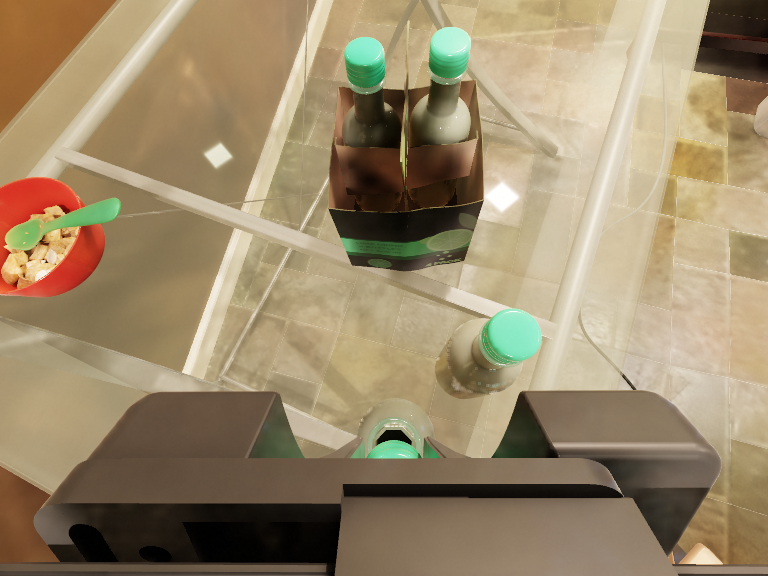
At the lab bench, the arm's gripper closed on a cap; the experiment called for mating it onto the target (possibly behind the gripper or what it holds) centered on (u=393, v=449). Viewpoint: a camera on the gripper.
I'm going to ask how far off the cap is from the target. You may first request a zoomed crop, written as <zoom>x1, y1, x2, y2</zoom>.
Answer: <zoom>290, 380, 450, 540</zoom>
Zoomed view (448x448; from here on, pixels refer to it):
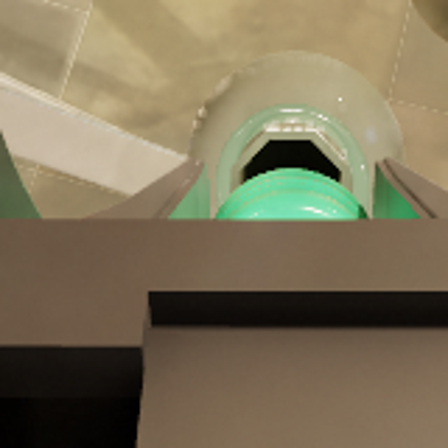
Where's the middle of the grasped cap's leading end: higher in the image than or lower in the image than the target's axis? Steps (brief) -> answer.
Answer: Leading end at (291, 261), target at (290, 193)
Gap along the axis ≈ 10.9 mm
Pushed straight on, it lands at (293, 251)
Its miss has a component of 57.3 px down in the image
Scale that way ≈ 7.01 px/mm
Offset = 57.3 / 7.01 = 8.2 mm
Answer: Lower
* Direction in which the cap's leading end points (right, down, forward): [0.01, 0.18, 0.98]
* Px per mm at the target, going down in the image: 6.9
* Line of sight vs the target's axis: 5°
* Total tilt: 8°
